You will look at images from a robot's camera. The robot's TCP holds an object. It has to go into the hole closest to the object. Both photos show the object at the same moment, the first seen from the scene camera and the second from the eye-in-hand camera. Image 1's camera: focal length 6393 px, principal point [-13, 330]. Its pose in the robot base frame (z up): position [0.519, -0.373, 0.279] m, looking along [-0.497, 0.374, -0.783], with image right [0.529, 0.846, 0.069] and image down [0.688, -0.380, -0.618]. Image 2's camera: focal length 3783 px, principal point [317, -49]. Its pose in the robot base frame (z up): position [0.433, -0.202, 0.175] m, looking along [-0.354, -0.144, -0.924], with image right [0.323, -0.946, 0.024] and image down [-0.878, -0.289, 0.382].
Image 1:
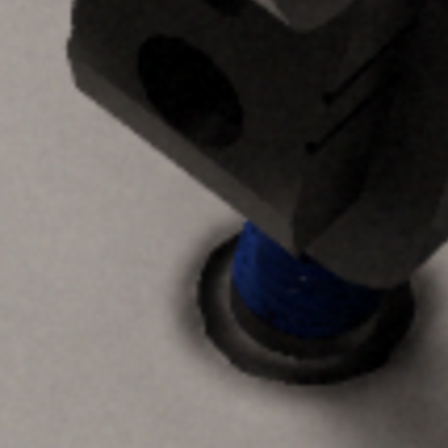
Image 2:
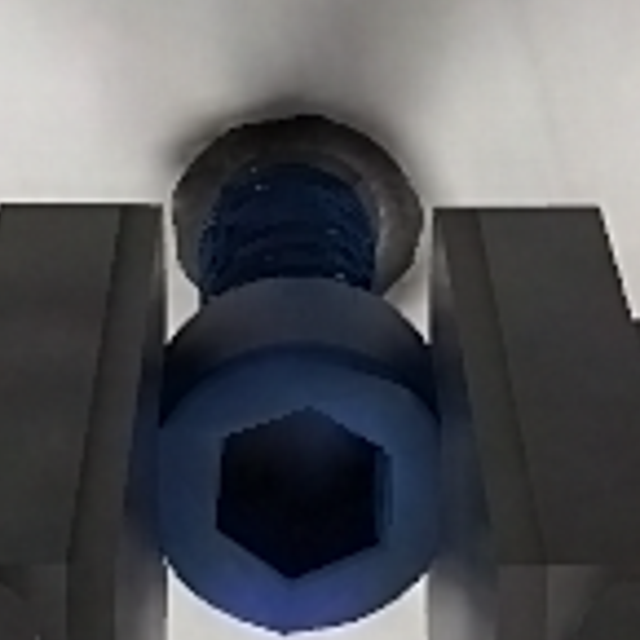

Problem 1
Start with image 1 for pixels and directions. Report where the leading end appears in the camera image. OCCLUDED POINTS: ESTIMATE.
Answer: [307, 280]

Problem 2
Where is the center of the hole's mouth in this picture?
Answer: [304, 299]

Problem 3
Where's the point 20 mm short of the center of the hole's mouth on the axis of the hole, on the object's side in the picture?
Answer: [346, 54]

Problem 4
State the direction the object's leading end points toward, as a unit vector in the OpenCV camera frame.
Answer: [-0.14, 0.56, 0.81]

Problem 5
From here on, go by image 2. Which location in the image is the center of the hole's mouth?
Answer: [295, 225]

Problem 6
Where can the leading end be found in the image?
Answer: [287, 240]

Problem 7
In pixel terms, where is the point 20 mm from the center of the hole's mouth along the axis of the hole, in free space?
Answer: [304, 436]

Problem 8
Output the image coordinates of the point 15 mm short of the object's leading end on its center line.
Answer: [294, 365]

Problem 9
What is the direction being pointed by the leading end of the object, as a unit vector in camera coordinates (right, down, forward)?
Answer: [-0.03, -0.29, 0.96]

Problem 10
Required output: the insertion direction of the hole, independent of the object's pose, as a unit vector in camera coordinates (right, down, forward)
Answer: [-0.02, -0.38, 0.92]

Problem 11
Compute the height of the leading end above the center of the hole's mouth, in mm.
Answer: 1.1

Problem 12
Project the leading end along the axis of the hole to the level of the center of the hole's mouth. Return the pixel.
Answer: [287, 230]

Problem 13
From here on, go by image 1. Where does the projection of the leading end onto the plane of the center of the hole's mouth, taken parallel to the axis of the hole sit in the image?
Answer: [305, 292]

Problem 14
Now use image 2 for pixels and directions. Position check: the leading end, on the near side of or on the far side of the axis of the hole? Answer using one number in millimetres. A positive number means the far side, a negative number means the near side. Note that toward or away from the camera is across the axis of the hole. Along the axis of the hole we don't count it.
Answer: 0.2

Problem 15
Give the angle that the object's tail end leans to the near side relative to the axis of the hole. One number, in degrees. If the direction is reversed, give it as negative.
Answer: 6

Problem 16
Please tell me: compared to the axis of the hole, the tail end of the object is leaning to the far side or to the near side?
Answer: Near side

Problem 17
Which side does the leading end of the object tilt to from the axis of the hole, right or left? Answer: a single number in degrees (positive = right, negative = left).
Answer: 0
